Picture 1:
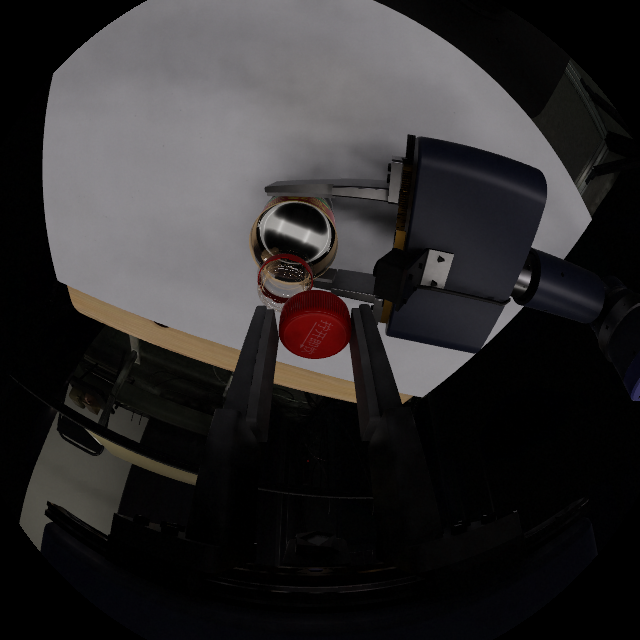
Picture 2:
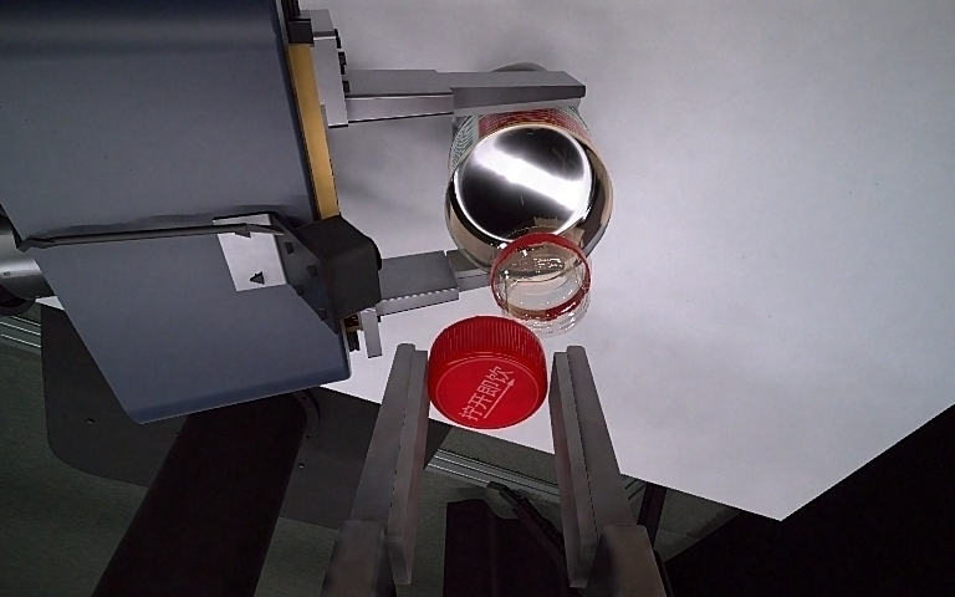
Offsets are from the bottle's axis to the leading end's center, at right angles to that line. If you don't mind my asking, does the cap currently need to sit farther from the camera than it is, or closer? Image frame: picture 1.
farther

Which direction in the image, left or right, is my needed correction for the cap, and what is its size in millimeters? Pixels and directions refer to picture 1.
Left, 16.3 mm

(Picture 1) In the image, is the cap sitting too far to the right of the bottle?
Yes
